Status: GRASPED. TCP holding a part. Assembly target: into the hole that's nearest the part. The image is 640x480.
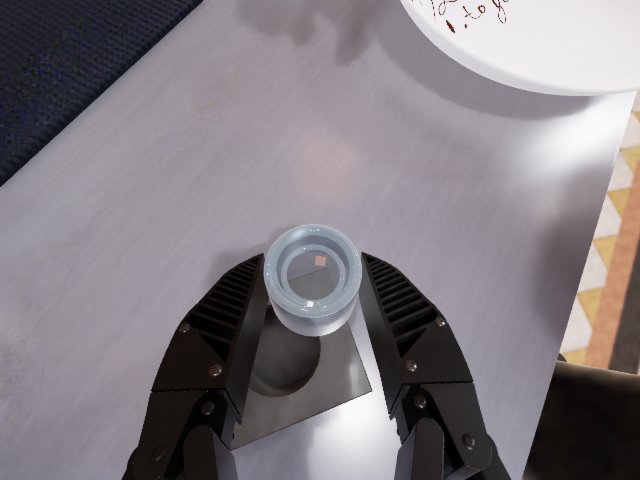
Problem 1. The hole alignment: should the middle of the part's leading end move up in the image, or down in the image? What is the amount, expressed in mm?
32.4 mm down

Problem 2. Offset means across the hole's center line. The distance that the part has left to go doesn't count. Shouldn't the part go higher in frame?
No

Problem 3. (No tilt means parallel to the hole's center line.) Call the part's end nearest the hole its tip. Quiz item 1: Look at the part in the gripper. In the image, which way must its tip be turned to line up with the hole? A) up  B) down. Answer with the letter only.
A

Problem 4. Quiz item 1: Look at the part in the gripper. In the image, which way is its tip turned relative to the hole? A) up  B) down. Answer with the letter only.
B

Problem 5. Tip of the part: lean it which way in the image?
Left

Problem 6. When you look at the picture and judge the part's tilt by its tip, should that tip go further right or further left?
The tip should go further left.
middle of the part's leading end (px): [313, 291]
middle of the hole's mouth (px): [277, 348]
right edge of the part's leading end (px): [356, 291]
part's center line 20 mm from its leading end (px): [313, 281]
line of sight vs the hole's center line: 9.1°
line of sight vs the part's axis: 14.8°
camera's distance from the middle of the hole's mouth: 16.7 cm

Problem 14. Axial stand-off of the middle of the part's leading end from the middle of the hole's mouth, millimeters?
Hard to tell from nearly end-on: about 5 to 23 mm. A look from the side would settle it.
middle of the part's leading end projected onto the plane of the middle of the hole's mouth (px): [313, 292]
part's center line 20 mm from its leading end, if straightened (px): [314, 287]
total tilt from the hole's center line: 10.0°
